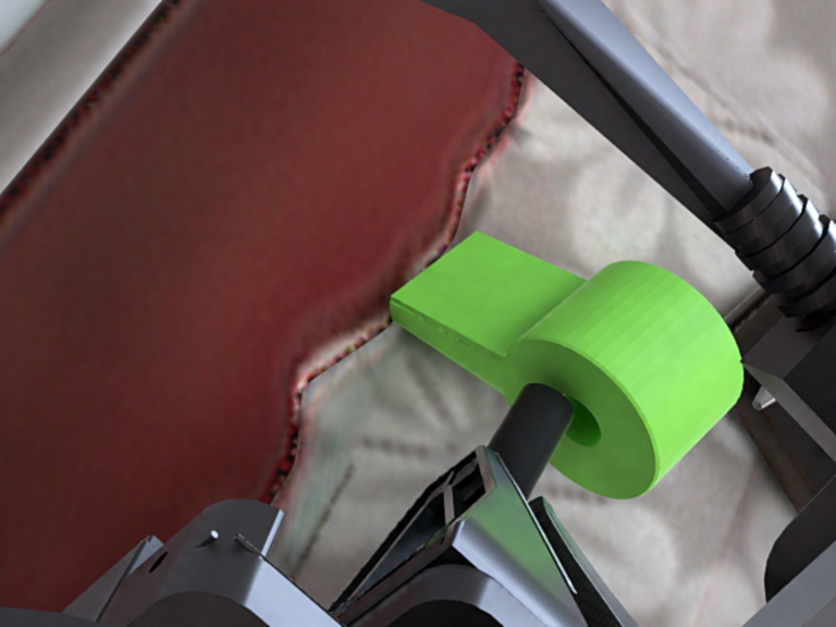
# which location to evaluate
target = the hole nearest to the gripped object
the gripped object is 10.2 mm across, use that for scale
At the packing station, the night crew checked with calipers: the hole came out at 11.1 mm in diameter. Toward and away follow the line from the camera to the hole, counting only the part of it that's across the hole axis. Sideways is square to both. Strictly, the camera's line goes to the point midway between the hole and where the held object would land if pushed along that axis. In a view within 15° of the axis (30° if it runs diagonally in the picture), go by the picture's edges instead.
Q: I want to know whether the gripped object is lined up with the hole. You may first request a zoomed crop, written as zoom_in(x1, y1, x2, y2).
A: zoom_in(420, 300, 630, 510)
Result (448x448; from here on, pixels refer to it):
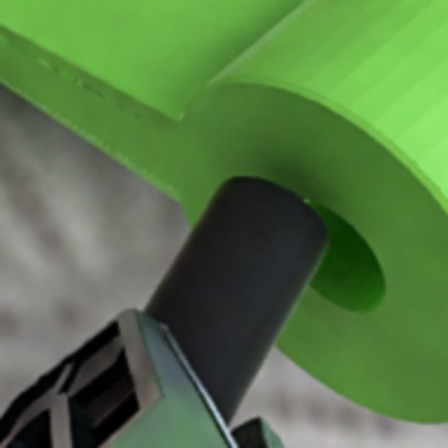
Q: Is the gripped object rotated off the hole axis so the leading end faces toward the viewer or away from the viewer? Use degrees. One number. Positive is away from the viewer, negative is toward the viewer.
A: 3
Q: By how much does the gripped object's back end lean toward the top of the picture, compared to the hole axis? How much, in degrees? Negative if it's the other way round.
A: -15
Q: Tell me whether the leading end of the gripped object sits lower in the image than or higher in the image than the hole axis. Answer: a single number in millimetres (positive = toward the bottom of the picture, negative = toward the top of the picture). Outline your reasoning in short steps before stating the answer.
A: Leading end at [271, 220], hole at [331, 256]
Gap along the axis ≈ 2.8 mm
Pushed straight in, it lands at [292, 200]
Its miss has a component of 67.3 px toward the top of the picture
Scale that way ≈ 12.37 px/mm
Offset = 67.3 / 12.37 = 5.4 mm
So: -5.4
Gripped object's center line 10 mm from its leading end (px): [218, 311]
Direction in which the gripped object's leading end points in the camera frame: [0.47, -0.68, 0.56]
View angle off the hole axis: 58°
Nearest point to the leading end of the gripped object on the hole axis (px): [309, 276]
